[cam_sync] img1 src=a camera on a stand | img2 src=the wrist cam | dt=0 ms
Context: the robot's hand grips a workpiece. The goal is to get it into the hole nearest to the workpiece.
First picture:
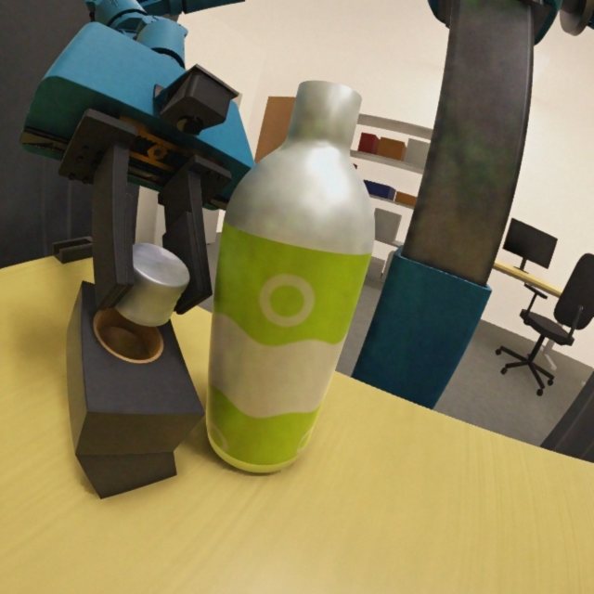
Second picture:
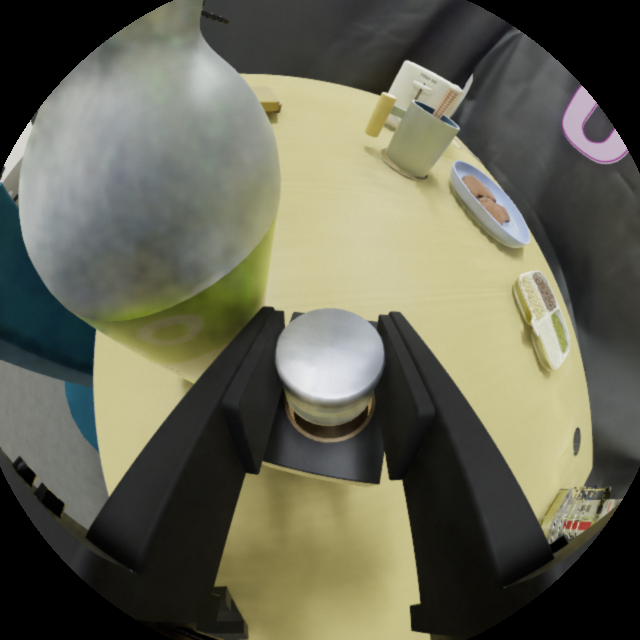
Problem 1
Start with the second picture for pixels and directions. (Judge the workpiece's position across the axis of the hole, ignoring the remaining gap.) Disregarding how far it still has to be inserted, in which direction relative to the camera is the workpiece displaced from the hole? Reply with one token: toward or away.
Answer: toward
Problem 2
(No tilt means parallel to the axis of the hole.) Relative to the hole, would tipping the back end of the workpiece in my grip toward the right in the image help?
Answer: No
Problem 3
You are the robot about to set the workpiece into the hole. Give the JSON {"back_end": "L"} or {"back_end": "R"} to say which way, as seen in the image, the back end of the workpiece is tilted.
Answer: {"back_end": "R"}
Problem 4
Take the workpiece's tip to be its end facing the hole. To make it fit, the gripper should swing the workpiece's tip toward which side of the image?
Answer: Right
